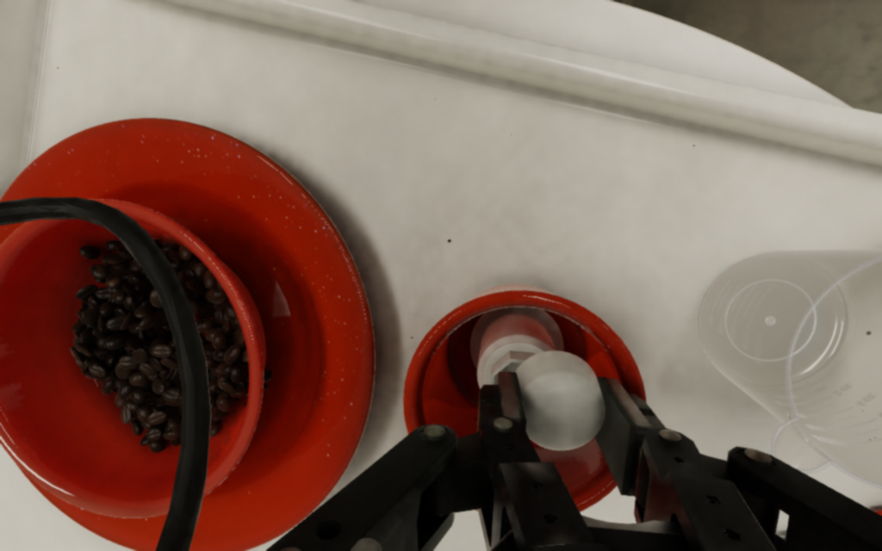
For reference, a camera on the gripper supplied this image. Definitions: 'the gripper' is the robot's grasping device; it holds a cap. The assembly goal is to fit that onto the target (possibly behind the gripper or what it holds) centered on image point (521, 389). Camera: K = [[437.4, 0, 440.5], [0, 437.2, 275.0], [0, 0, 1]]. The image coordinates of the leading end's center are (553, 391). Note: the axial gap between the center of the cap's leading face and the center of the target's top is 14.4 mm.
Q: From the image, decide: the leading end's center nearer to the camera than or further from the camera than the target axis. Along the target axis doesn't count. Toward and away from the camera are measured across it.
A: nearer
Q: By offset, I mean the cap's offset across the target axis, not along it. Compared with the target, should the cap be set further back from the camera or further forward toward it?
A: Further back
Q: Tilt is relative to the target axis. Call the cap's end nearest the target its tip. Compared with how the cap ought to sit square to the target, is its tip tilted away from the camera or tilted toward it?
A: Toward it
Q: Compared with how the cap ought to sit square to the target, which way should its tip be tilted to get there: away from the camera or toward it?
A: Away from the camera
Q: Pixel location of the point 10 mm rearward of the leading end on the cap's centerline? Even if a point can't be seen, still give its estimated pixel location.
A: (558, 405)
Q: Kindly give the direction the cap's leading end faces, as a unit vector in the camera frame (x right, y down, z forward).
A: [0.09, -0.25, 0.96]
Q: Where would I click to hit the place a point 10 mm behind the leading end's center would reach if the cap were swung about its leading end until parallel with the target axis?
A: (556, 401)
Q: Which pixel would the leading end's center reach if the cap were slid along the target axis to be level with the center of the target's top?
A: (549, 378)
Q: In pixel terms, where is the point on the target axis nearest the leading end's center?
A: (522, 403)
